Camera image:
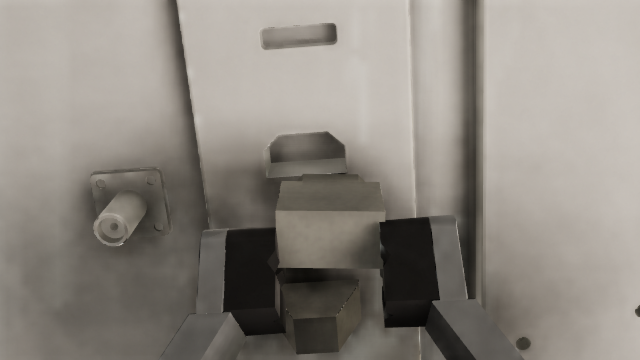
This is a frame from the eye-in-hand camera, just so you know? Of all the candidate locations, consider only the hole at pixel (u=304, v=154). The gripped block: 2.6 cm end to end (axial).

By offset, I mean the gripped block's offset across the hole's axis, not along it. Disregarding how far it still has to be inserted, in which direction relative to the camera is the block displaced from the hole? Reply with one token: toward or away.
away

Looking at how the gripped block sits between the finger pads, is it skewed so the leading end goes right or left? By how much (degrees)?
0 degrees

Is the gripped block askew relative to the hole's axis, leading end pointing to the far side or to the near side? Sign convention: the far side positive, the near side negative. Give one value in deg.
-1

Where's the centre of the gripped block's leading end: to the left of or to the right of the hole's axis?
right

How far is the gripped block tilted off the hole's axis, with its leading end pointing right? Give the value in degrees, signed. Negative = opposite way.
0

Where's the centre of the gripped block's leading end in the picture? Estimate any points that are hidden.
(330,190)

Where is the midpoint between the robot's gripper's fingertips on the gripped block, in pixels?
(328,227)

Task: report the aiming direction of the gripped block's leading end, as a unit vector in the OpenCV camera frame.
[0.02, -0.35, 0.94]

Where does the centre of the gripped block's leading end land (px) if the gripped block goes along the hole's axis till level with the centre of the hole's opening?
(330,186)

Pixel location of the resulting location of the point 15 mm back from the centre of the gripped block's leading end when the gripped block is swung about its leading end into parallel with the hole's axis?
(330,215)
